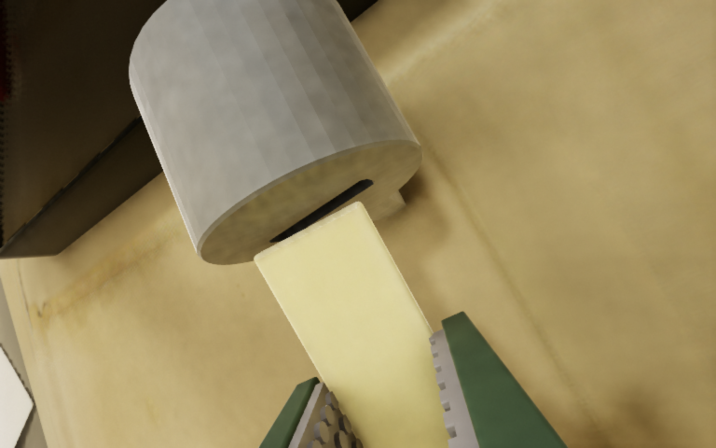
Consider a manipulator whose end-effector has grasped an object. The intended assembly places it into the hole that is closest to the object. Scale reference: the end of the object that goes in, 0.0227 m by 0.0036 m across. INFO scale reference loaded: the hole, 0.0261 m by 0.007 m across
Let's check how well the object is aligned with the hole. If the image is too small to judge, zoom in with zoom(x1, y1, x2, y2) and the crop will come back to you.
zoom(90, 38, 500, 448)
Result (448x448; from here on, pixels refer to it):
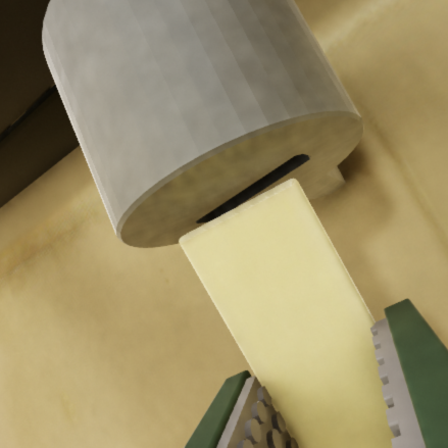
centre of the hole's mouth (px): (251, 191)
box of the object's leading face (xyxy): [175, 174, 295, 240]
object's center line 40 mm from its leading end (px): (346, 406)
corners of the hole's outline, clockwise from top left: (191, 224), (299, 152), (314, 156), (214, 221)
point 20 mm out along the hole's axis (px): (298, 288)
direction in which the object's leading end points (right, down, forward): [-0.48, -0.88, -0.08]
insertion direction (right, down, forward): [-0.45, -0.88, 0.18]
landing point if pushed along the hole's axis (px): (226, 190)
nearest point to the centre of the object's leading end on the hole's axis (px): (258, 206)

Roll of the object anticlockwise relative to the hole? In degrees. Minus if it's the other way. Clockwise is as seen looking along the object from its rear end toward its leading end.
-14

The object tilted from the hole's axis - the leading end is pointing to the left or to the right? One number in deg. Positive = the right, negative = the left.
-3

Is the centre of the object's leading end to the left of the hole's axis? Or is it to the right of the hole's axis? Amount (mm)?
left, 4 mm

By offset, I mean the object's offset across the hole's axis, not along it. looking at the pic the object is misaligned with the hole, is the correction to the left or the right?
to the right

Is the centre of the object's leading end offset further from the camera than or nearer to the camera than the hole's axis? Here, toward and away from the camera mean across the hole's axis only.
nearer

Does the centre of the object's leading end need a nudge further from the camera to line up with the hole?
yes

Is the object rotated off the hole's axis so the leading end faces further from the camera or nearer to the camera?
nearer

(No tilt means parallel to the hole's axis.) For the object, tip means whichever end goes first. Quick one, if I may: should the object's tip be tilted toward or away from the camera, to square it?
Away
